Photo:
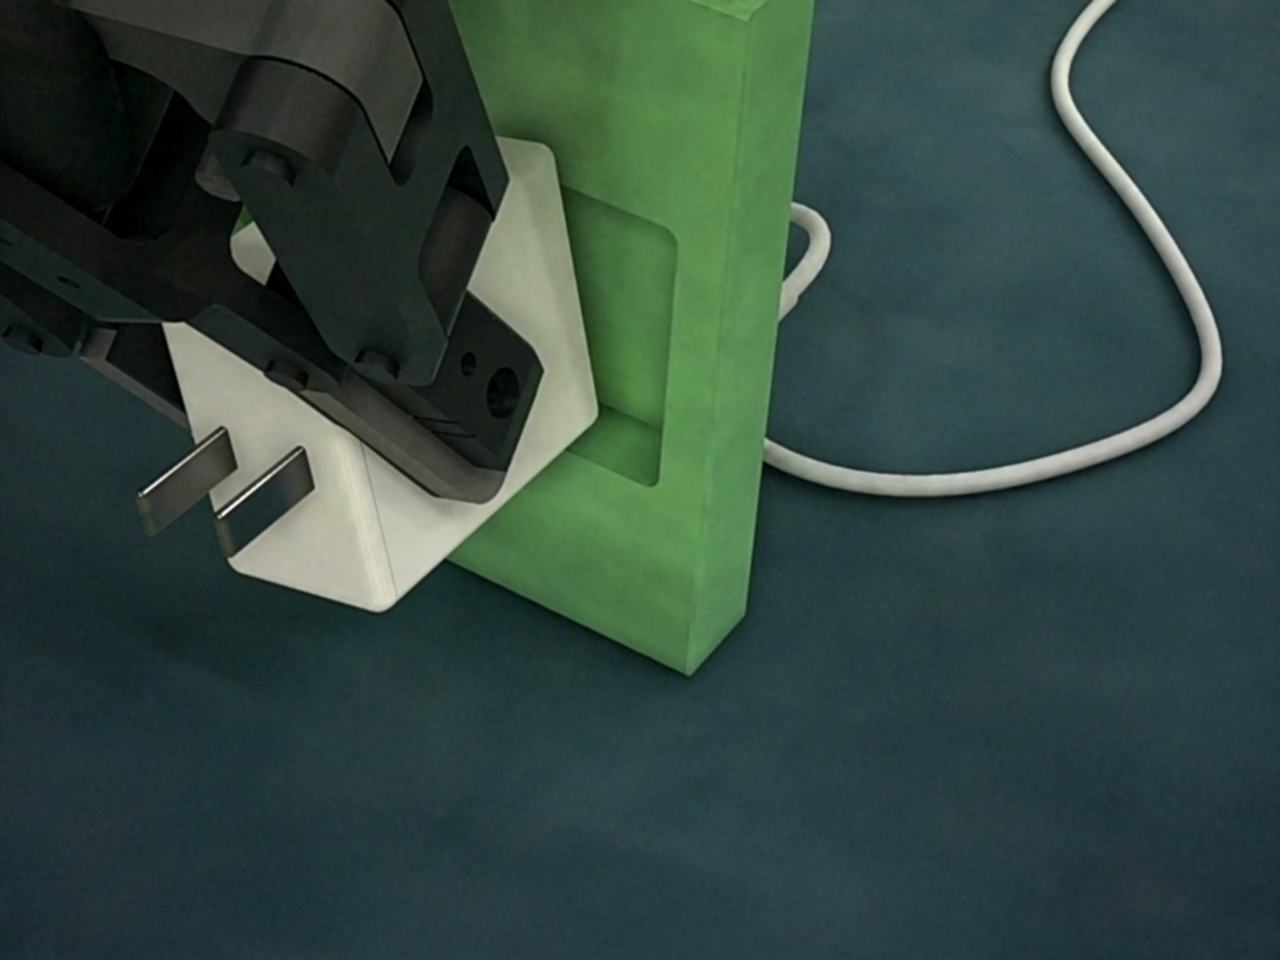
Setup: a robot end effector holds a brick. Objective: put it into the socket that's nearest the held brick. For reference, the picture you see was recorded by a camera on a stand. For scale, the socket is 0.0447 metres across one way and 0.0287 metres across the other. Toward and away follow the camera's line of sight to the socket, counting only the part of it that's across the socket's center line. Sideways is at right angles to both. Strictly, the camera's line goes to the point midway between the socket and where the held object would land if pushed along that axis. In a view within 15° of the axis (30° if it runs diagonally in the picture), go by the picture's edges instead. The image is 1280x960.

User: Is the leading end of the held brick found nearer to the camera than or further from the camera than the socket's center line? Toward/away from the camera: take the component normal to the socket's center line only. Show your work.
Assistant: Leading end at x=502, y=269, socket at x=579, y=329
Gap along the axis ≈ 2.6 mm
Pushed straight in, it lands at x=512, y=260
Its miss has a component of 5.8 px further from the camera
Scale that way ≈ 4.93 px/mm
Offset = 5.8 / 4.93 = 1.2 mm
Answer: further
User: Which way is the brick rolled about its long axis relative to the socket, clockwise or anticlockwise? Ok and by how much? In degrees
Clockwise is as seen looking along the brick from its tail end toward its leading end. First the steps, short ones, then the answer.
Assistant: Across its leading end, its midline runs from x=474, y=127 to x=527, y=401
Matched to the socket, that would run from x=505, y=136 to x=498, y=392
So it's rolled about 14° anticlockwise
Answer: anticlockwise, 14°
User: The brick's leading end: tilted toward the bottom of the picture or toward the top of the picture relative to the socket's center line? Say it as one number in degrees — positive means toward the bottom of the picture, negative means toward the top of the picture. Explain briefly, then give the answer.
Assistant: Leading end at x=502, y=269
50 mm back along its center line: x=268, y=456
If it were straight, that would be at x=271, y=460
The difference has a component of 5.2 px toward the top of the picture
At about 8.13 px/mm, that's 5.2 / 8.13 = 0.6 mm
Its tail end leans asin(0.6 / 50) = 1° that way, so its leading end points toward the bottom of the picture
Answer: 1
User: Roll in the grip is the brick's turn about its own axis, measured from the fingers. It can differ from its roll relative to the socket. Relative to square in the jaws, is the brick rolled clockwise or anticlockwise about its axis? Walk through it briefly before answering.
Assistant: Across its leading end, its midline runs from x=474, y=127 to x=527, y=401
Square in the fingers, that would run from x=463, y=126 to x=538, y=403
So it's rolled about 5° clockwise
Answer: clockwise
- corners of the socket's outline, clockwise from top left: x=496, y=158, x=678, y=231, x=658, y=492, x=491, y=416
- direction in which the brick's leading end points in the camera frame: [0.54, -0.52, 0.66]
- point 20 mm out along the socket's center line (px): x=496, y=403
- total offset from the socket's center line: 13.2 mm
